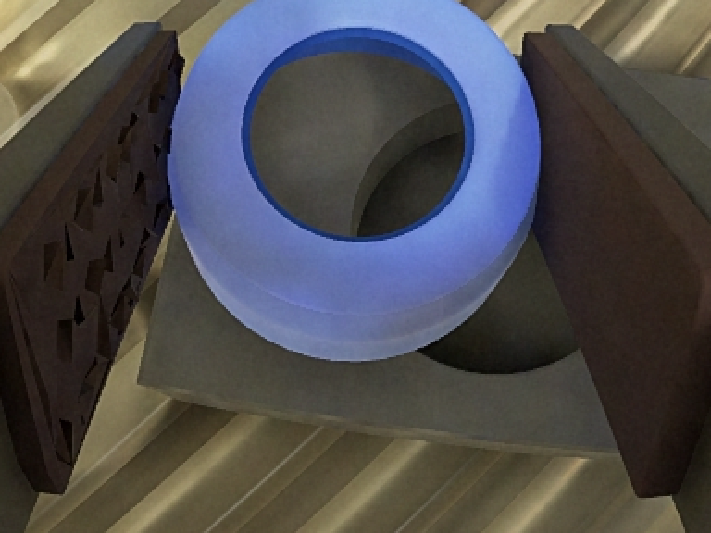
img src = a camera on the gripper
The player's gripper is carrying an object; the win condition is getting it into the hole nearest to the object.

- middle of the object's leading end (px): (352, 190)
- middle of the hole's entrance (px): (496, 228)
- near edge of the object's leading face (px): (329, 360)
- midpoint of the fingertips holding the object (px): (353, 105)
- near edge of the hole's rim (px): (484, 374)
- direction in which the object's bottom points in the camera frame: [0.01, 0.38, 0.93]
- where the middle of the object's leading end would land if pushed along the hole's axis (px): (360, 238)
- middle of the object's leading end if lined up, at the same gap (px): (513, 179)
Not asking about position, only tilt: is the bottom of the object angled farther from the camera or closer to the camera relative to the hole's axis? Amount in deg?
farther, 1.4°
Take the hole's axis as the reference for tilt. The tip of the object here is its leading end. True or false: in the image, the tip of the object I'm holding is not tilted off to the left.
False
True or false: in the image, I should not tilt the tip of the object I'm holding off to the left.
True
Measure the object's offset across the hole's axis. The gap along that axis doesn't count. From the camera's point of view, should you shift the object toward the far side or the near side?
The far side
